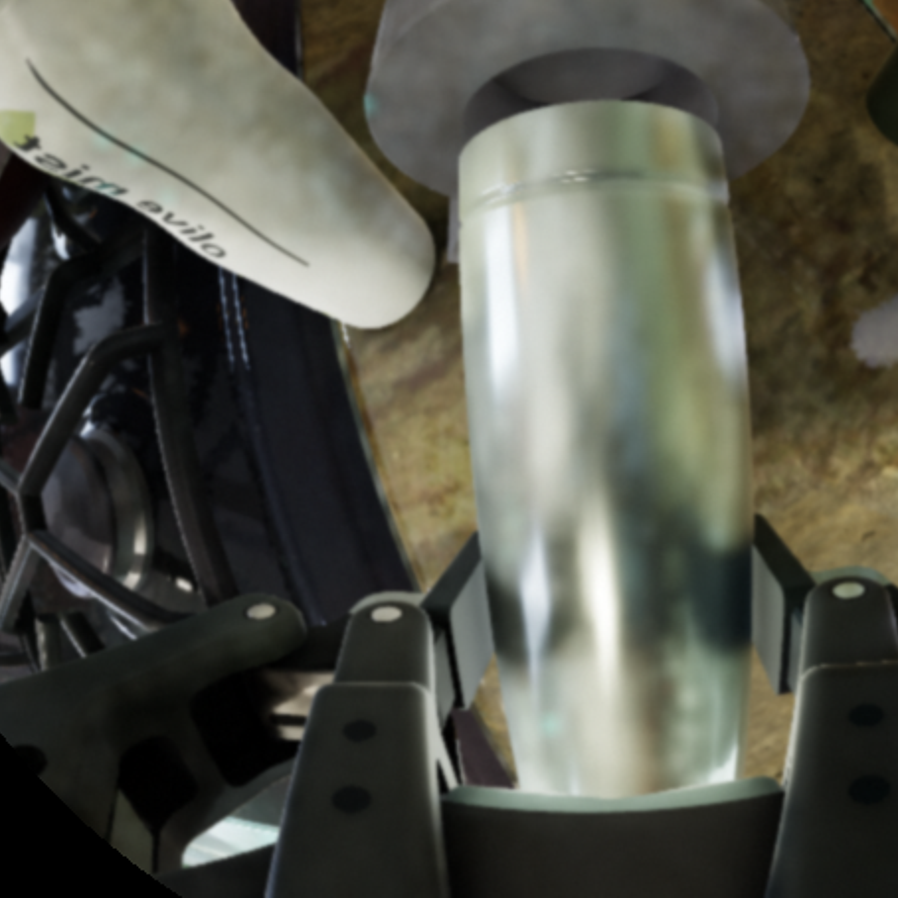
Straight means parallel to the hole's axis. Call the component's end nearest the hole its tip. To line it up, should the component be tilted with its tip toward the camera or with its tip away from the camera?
Tilt it 8° with its tip away from the camera.
